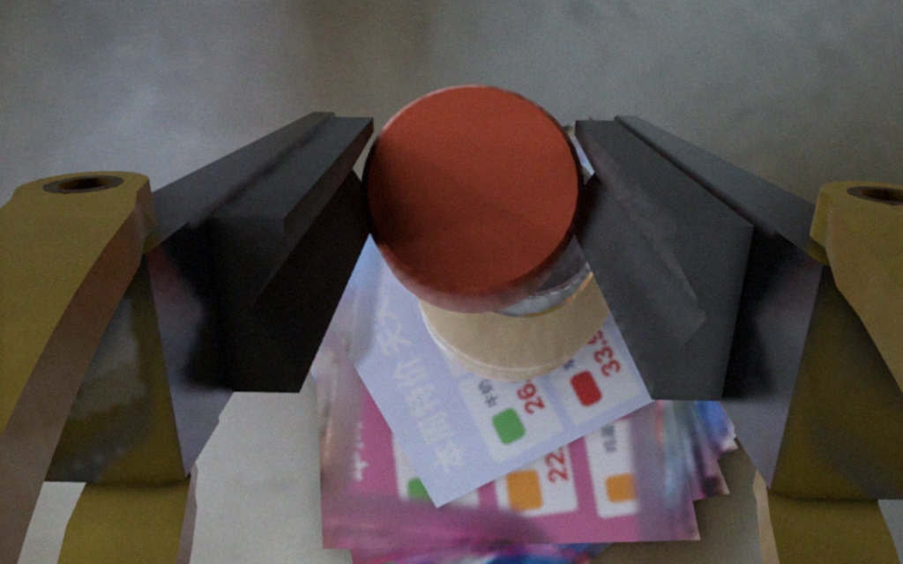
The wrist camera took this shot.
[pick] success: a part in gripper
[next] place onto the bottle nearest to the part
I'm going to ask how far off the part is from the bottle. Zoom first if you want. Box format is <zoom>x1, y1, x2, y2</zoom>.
<zoom>260, 10, 710, 460</zoom>
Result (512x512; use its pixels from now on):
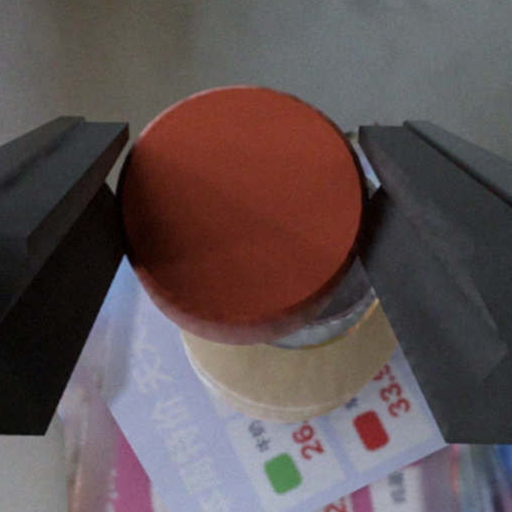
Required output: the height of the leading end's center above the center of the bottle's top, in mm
8.8
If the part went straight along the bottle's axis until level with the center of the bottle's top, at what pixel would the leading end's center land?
[241, 249]
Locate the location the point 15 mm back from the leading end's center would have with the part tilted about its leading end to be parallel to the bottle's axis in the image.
[240, 209]
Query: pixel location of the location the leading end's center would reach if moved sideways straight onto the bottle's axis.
[306, 226]
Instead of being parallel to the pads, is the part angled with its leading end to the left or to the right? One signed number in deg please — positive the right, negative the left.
1
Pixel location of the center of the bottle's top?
[303, 240]
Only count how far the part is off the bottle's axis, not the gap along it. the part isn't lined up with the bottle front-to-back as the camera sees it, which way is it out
forward, toward the camera
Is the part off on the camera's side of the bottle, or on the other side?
the camera's side
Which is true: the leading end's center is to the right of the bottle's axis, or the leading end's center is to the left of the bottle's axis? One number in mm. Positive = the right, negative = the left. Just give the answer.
-11.5
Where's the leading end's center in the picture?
[241, 236]
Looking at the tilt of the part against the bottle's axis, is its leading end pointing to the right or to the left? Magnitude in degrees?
0 deg
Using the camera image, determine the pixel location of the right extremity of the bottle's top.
[398, 250]
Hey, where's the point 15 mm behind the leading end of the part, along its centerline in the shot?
[241, 209]
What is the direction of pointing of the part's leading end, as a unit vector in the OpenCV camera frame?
[0.03, 0.20, 0.98]
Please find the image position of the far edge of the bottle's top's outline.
[313, 152]
